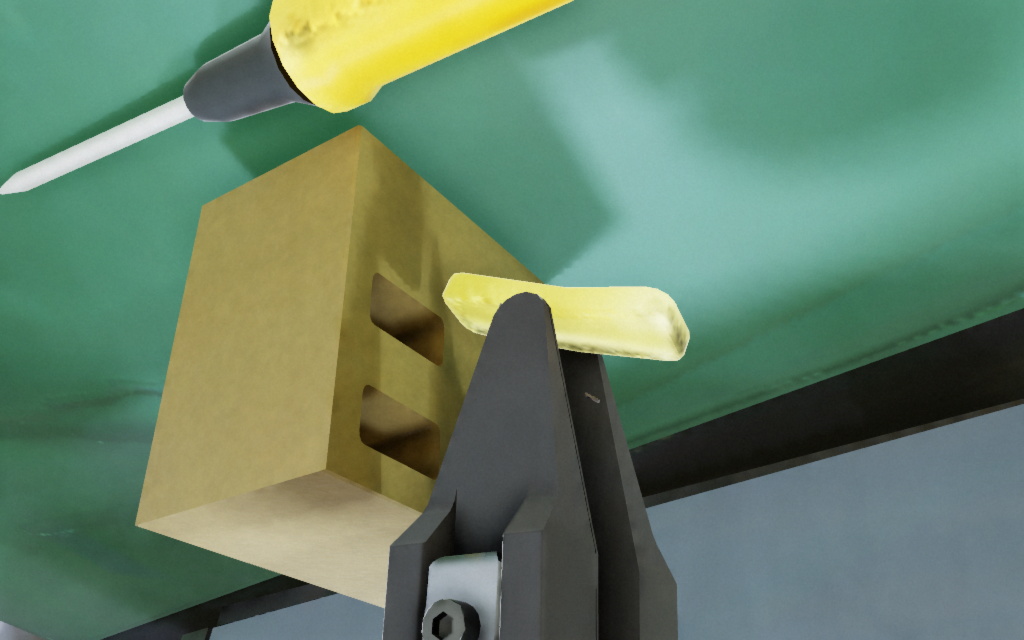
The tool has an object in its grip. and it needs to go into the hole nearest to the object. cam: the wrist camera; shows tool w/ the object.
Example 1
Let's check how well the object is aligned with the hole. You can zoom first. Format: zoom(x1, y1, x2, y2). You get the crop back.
zoom(310, 30, 860, 580)
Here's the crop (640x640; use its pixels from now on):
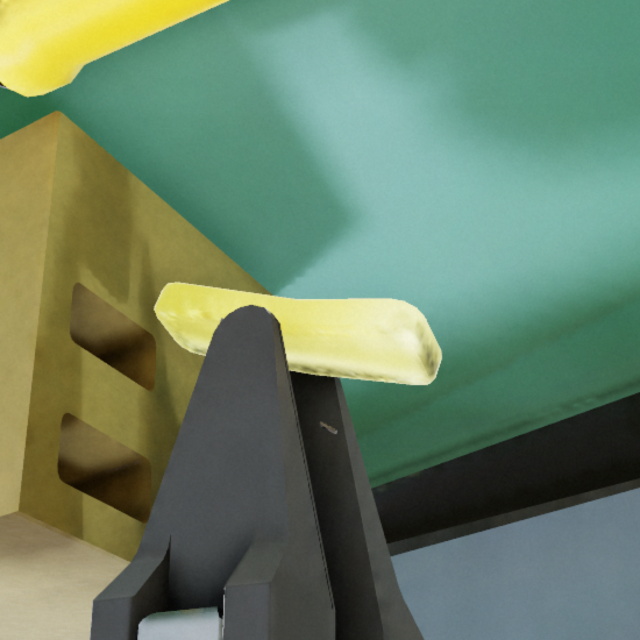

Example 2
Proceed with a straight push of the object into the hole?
Not yet. Tilt the object's rear end 21.9 degrees toward the top of the picture and 8.8 degrees further from the camera, pivoting on its leading end. Turn it 5.6 degrees anticlockwise, as seen from its rear end. Shift the object 0.0024 m further from the camera. Then guide it straight in.

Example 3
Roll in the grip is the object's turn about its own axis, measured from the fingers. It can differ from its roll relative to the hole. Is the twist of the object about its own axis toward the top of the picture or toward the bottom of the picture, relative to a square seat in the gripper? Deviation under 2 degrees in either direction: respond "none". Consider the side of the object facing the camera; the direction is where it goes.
Up

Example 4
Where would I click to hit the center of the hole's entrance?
(115, 338)

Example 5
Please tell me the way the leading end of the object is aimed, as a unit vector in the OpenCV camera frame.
[-0.83, -0.11, 0.54]

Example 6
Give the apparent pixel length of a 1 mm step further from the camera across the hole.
4.3

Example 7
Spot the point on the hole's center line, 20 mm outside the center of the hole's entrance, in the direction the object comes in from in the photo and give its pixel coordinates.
(242, 290)

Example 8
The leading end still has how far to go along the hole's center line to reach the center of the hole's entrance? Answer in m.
0.0104 m

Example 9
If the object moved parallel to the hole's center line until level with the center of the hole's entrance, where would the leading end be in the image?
(105, 342)

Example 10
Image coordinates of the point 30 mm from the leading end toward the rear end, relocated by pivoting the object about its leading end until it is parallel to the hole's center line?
(385, 237)
